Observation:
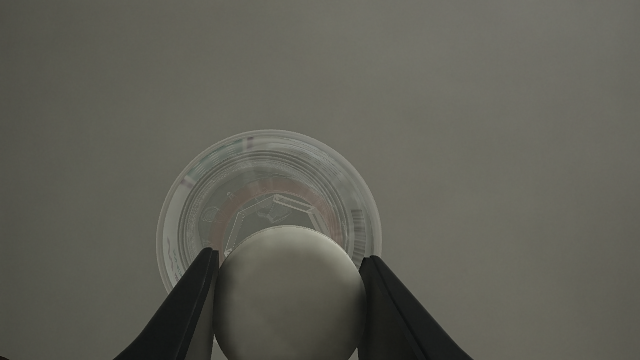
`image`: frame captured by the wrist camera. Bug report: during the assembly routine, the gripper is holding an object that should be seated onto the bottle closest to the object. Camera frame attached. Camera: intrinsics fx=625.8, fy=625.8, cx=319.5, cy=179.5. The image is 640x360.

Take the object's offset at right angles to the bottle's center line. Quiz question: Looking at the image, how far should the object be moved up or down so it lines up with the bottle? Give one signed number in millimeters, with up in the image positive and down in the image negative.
+9 mm
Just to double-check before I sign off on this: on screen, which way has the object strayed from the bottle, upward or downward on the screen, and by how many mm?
Downward, 9 mm
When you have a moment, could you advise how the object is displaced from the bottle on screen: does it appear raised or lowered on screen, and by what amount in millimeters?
Lowered, 9 mm
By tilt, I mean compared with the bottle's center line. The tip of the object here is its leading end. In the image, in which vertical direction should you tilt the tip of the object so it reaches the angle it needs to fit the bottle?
Down
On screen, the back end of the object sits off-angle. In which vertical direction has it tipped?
Down
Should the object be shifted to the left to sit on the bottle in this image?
Yes
